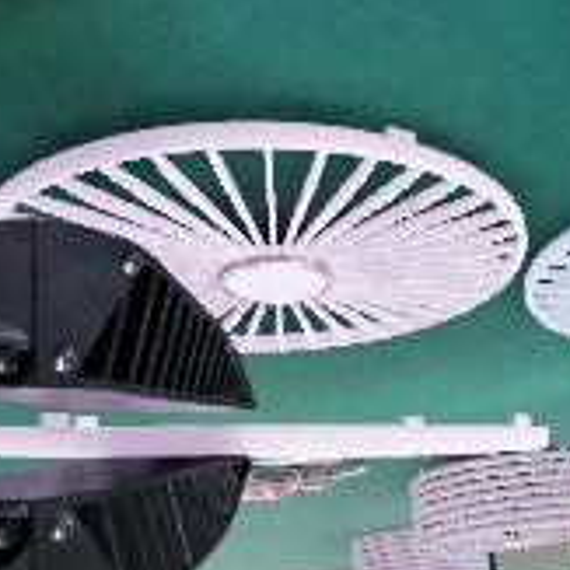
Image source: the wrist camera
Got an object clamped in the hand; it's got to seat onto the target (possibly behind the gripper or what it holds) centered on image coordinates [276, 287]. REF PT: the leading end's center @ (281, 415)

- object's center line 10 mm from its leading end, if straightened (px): (284, 452)
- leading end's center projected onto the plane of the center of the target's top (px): (273, 281)

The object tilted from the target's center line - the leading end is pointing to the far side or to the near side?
near side

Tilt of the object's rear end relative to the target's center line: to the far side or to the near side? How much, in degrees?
far side, 13.6 degrees

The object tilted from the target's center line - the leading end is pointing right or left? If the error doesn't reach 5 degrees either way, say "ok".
ok

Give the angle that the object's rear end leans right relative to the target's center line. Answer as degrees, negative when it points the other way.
-3.9

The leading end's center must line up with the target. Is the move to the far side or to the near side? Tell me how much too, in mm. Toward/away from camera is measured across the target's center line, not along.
Unclear from this view: probably between 4.0 mm to the near side and 8.0 mm to the far side. I'd look again from closer, or from another side.
